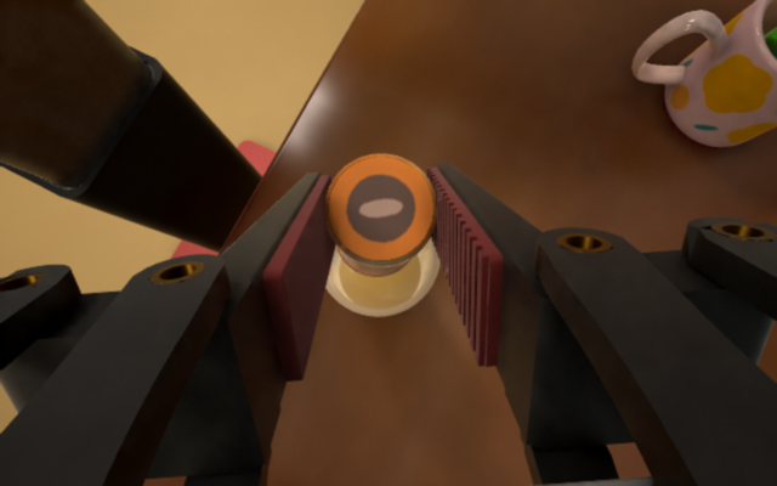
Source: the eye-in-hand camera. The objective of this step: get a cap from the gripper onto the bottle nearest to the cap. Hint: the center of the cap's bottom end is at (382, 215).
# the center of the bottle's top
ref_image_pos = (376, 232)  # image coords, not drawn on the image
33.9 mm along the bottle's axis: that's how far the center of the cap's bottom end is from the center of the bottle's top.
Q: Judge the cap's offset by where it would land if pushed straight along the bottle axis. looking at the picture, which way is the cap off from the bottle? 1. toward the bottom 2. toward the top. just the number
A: 1
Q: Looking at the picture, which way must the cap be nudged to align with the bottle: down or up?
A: Up
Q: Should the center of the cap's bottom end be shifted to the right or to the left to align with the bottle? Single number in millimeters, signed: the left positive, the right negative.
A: 2
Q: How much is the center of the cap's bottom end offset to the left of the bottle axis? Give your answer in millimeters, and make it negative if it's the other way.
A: -2
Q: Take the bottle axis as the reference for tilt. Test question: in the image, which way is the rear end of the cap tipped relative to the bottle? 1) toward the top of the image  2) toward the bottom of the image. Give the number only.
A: 2
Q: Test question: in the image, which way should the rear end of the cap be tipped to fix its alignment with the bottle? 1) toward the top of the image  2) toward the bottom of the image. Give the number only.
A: 1
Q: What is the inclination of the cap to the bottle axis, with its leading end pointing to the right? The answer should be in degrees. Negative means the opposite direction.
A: 1
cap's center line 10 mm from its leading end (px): (381, 210)
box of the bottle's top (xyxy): [335, 192, 417, 273]
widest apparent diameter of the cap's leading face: 104 px
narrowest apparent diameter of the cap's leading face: 102 px
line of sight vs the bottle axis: 12°
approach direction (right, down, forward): [-0.01, 0.18, 0.98]
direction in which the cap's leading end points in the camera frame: [0.00, 0.09, 1.00]
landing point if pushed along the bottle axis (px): (382, 236)
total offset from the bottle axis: 3 mm
